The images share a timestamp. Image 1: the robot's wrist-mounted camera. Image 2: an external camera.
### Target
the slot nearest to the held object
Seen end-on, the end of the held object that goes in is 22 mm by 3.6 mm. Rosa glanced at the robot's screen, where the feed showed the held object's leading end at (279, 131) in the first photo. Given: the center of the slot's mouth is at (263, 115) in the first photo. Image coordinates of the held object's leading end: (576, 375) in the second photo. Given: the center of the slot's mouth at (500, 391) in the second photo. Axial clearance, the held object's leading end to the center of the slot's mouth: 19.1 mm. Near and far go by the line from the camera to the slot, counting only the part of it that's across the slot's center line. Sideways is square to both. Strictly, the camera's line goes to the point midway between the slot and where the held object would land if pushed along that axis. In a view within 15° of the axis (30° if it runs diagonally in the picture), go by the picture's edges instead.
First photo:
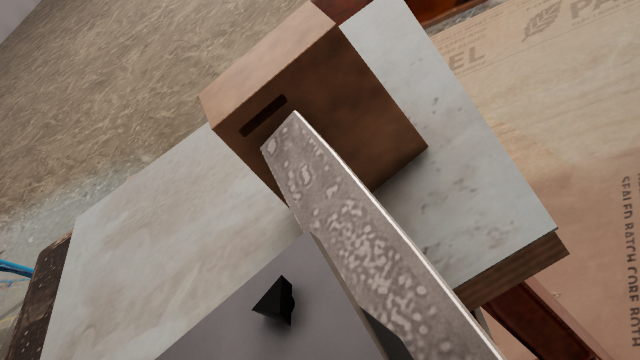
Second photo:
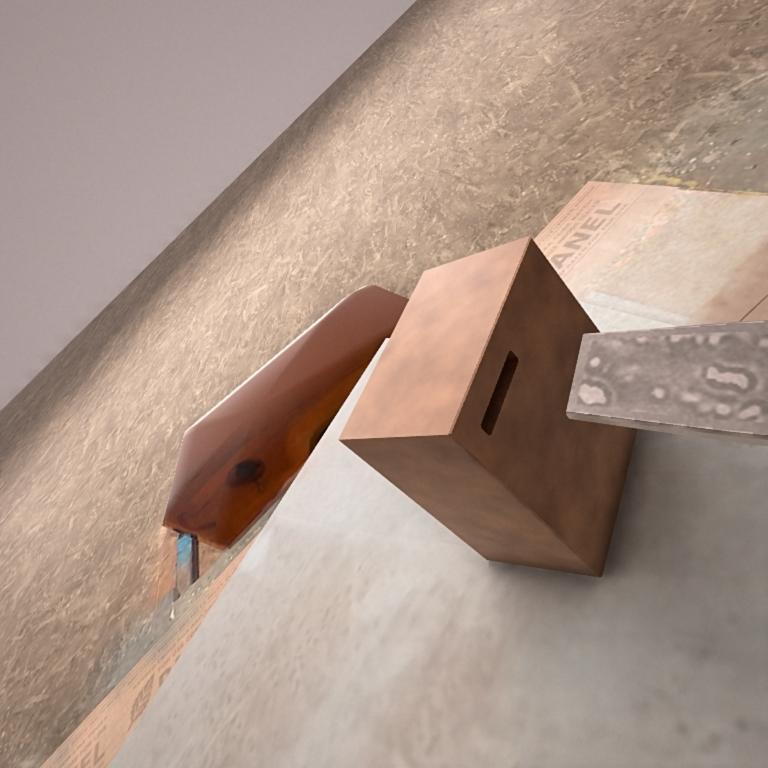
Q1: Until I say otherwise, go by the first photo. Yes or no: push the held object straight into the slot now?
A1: No. Swing the held object's rear end 3° left and 13° closer to the camera, pivoting on its leading end. Roll it 10° clockwise, as seen from its rear end. Shift the held object 2.4 mm left. Then slide it straight in.
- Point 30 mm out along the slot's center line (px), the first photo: (280, 147)
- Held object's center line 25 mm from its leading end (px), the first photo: (306, 169)
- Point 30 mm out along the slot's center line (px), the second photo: (622, 378)
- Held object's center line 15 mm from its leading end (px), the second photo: (651, 377)
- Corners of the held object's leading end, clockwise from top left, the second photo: (583, 331), (587, 339), (569, 420), (565, 414)
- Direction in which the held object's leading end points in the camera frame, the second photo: [-0.80, -0.03, 0.61]
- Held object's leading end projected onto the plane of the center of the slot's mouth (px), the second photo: (504, 384)
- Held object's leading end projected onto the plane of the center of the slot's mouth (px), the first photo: (268, 112)

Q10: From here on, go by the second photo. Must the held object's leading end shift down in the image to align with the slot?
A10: Yes
